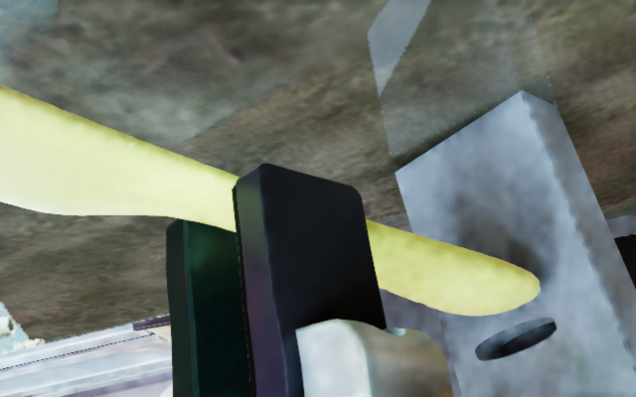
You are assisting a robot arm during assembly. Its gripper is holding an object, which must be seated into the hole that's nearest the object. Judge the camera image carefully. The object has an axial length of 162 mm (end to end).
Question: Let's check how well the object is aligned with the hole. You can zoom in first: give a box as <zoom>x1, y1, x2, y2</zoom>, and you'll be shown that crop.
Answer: <zoom>286, 47, 636, 397</zoom>
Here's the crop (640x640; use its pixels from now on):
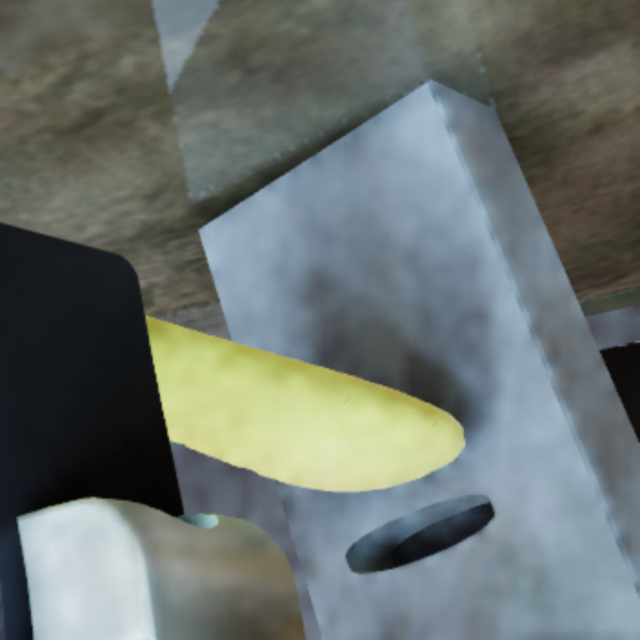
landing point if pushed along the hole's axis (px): (434, 468)
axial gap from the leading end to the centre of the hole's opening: 2.1 mm
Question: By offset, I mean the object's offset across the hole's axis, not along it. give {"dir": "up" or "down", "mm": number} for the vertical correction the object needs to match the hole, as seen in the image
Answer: {"dir": "down", "mm": 8.9}
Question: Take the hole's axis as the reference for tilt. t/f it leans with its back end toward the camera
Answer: false
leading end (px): (425, 467)
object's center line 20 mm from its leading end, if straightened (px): (338, 460)
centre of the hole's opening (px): (416, 535)
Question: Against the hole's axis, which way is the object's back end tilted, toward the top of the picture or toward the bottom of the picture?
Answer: up
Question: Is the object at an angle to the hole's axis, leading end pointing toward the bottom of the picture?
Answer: yes
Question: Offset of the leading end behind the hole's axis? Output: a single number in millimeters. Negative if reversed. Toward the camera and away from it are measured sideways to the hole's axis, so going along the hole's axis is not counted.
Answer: -2.5
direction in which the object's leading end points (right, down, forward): [0.72, 0.26, 0.64]
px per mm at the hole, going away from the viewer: 6.8
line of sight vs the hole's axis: 31°
